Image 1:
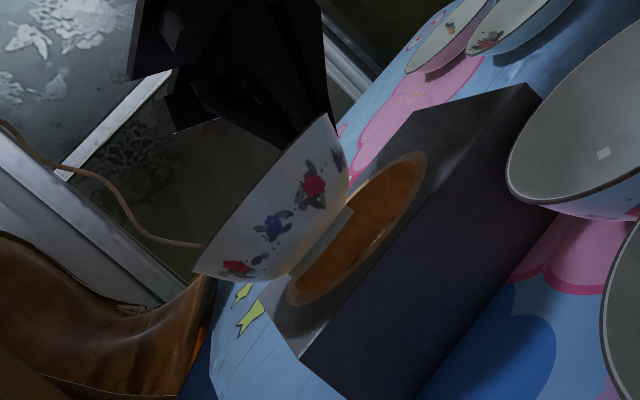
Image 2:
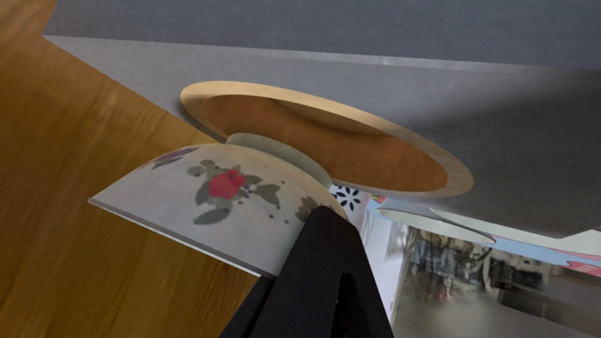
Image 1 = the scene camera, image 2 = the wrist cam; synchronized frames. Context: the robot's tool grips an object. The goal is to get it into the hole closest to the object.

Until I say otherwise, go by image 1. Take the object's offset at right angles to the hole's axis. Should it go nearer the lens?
No

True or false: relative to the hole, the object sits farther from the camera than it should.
False

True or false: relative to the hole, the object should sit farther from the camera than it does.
True

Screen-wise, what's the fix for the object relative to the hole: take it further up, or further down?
Take it further up on the screen.

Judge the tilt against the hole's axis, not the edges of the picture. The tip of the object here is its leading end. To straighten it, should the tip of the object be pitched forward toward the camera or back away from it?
The tip should be pitched back away from the camera.

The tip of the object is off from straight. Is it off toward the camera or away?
toward

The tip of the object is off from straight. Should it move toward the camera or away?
away
